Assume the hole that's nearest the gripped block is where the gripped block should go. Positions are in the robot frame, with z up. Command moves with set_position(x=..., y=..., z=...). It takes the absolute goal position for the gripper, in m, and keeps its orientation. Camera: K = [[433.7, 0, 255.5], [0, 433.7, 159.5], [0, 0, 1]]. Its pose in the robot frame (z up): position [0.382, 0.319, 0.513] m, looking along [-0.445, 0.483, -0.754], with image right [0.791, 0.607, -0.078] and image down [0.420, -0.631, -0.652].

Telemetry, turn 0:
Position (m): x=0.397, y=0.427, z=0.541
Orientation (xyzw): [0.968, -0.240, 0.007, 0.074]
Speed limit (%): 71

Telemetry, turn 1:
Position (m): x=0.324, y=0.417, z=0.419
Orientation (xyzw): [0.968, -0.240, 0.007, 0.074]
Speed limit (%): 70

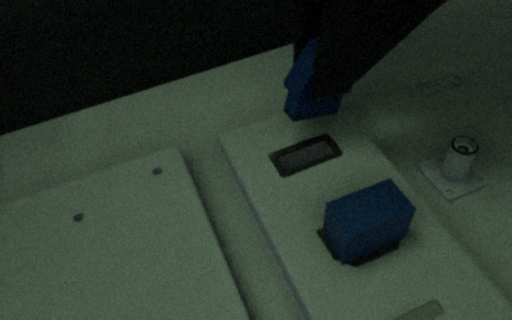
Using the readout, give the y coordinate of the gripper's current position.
0.417 m
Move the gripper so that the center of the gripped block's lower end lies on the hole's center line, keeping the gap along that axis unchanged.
set_position(x=0.327, y=0.410, z=0.419)
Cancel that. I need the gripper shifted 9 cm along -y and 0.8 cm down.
set_position(x=0.324, y=0.327, z=0.411)
